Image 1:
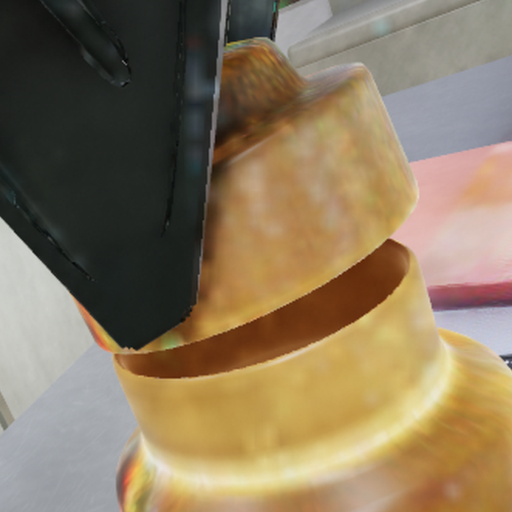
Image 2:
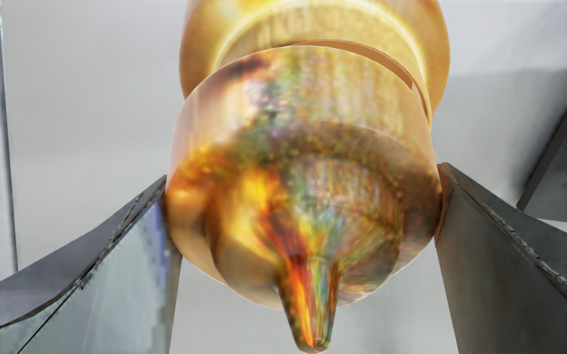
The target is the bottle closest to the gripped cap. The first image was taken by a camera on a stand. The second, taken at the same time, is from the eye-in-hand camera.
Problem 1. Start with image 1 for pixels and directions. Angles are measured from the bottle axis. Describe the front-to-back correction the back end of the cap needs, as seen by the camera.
Leaning toward the camera
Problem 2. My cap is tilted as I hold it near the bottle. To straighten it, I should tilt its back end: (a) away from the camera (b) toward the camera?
b
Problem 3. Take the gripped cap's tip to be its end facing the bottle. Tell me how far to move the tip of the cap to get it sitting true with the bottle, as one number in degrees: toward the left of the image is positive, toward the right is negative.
6°
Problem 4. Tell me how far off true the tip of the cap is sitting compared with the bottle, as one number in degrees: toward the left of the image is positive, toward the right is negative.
-6°
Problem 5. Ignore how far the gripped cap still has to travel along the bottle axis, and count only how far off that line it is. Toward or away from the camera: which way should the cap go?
Toward the camera
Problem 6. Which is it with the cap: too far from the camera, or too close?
Too far from the camera, 4.9 mm.
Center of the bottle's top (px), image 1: [251, 300]
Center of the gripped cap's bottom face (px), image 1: [244, 264]
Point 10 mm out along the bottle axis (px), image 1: [232, 246]
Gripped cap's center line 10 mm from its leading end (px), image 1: [219, 212]
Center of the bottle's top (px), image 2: [321, 135]
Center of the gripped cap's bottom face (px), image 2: [300, 150]
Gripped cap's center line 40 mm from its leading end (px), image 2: [307, 300]
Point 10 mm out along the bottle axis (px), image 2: [324, 162]
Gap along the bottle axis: 4.8 mm
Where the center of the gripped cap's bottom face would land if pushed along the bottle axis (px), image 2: [299, 137]
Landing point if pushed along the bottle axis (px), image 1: [253, 289]
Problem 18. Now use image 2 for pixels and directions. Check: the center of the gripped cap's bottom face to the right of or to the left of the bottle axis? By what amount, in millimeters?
Left, 5.0 mm
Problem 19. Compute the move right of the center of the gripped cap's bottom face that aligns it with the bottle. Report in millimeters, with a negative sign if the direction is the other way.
5.0
